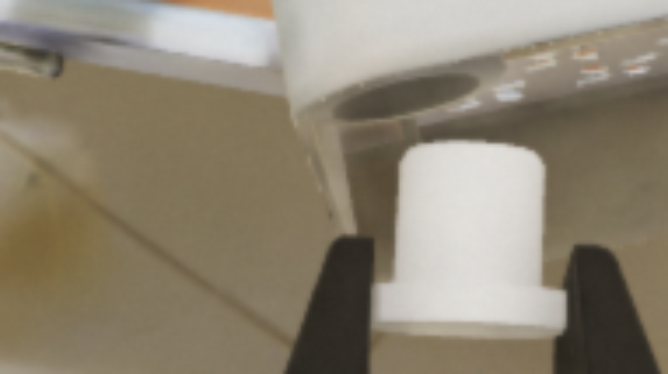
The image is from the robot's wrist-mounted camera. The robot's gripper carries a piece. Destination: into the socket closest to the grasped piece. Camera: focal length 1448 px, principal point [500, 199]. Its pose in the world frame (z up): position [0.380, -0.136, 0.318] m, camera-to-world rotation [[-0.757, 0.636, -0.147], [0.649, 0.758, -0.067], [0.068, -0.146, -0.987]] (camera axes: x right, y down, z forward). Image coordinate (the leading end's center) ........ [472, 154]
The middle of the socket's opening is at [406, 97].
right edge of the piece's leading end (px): [544, 156]
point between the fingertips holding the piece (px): [469, 268]
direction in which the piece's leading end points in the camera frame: [0.04, -0.99, 0.15]
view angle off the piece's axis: 79°
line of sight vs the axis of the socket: 78°
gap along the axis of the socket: 6.5 mm
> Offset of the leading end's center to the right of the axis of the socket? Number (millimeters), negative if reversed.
4.7
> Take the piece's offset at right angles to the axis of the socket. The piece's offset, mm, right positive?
4.7 mm
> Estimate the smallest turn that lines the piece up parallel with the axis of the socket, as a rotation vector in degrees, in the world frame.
[0, 0, 15]
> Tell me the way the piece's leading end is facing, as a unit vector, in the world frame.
[-0.68, -0.74, 0.00]
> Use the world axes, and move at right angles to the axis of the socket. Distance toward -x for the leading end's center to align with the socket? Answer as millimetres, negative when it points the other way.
-4.2
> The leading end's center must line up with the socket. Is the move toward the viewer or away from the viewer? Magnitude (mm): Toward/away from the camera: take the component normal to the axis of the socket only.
0.0 mm
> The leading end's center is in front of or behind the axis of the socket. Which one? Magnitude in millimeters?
0.0 mm
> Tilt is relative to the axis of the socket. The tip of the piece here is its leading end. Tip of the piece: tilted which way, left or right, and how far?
15° to the right
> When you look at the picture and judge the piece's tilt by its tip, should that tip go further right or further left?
The tip should go further left.
